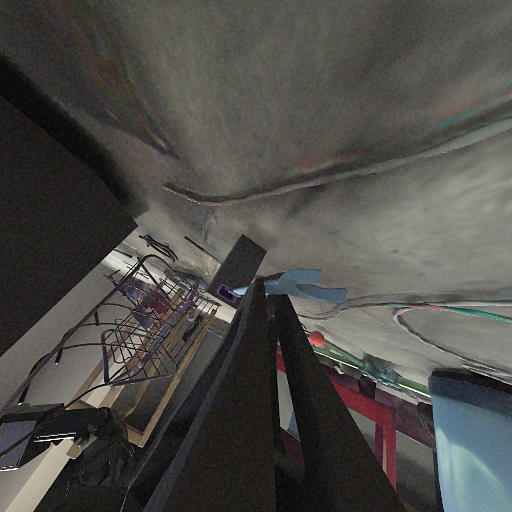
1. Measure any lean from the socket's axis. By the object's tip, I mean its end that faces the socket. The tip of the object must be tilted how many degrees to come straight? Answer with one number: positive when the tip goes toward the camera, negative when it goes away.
+6°
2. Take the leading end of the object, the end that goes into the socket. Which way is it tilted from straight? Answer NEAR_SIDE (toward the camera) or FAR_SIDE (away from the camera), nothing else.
FAR_SIDE
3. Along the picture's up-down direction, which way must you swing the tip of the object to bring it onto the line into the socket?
Downward
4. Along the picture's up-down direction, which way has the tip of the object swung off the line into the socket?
Upward
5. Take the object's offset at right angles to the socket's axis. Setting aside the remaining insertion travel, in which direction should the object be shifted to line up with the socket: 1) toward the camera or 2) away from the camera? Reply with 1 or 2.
1
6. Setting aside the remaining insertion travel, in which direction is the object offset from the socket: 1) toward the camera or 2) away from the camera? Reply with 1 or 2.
2
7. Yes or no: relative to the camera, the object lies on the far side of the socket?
Yes
